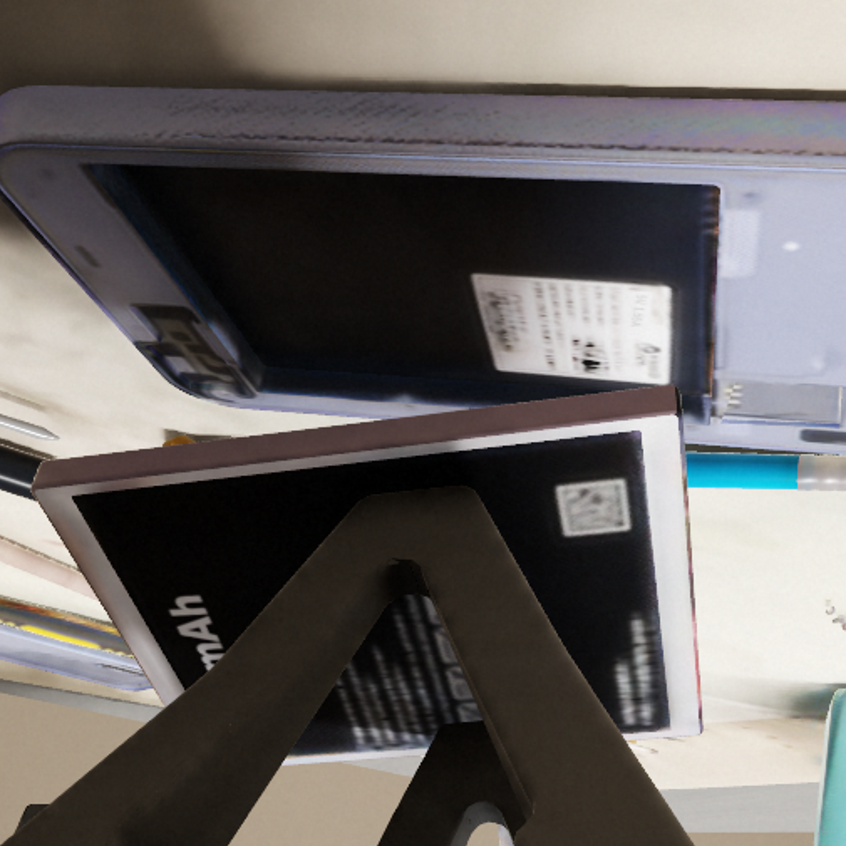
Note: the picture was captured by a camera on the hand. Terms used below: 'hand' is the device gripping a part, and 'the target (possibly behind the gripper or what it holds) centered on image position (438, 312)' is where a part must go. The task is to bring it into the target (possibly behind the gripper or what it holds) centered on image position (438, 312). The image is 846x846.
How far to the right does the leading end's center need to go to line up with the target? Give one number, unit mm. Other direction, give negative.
-2

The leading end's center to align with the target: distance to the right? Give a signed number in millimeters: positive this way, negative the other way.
-2

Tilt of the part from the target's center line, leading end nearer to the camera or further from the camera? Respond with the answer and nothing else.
further

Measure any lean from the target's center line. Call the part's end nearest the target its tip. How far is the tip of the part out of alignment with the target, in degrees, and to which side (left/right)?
3 degrees, left

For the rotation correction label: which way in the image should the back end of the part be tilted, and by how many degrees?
Left, 3°

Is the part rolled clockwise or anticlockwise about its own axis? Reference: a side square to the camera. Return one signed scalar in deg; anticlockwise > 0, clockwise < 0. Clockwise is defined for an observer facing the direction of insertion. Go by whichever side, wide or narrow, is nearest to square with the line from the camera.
+17

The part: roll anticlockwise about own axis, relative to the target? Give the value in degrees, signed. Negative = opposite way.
+3

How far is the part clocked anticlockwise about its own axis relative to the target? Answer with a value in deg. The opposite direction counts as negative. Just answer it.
+3
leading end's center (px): [402, 597]
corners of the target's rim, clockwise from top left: [81, 161], [723, 183], [712, 427], [258, 393]
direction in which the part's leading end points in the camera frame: [0.04, -0.77, 0.63]
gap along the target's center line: 43 mm
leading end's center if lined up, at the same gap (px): [388, 595]
